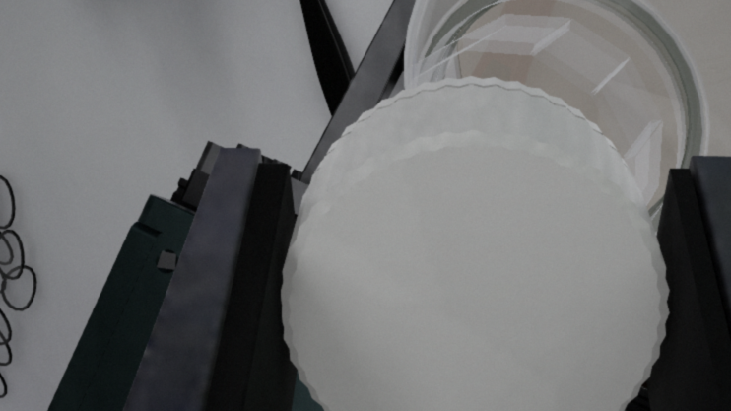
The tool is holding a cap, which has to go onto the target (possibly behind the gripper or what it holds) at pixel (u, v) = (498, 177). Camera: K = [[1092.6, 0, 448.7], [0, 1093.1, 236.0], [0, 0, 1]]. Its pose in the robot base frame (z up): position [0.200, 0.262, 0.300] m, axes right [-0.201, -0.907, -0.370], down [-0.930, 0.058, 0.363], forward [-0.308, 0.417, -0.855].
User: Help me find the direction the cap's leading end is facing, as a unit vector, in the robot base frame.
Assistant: [0.11, 0.35, -0.93]

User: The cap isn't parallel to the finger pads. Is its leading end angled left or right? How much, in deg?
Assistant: 0°

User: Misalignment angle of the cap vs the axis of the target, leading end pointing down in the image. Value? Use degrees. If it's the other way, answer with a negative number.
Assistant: -2

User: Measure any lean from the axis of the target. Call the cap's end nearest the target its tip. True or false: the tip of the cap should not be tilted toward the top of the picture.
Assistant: True

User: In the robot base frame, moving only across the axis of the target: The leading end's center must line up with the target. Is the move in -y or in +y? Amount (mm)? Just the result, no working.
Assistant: -y, 1.3 mm

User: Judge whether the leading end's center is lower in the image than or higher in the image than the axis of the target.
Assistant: lower

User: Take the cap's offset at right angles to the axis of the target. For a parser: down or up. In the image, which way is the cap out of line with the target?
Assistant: down

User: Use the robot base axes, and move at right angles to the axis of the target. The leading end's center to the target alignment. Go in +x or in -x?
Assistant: +x

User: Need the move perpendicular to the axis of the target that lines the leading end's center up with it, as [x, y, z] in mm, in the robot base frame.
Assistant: [4.7, -1.3, 0.0]

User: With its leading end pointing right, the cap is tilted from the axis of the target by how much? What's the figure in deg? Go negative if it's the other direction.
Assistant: -21

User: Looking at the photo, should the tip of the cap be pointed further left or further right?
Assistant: It should be pointed further right.
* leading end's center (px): (471, 239)
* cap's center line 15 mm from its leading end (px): (473, 302)
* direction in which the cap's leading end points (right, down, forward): [0.01, -0.42, 0.91]
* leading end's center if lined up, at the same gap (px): (474, 199)
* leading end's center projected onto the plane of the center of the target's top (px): (495, 215)
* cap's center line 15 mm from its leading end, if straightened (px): (419, 293)
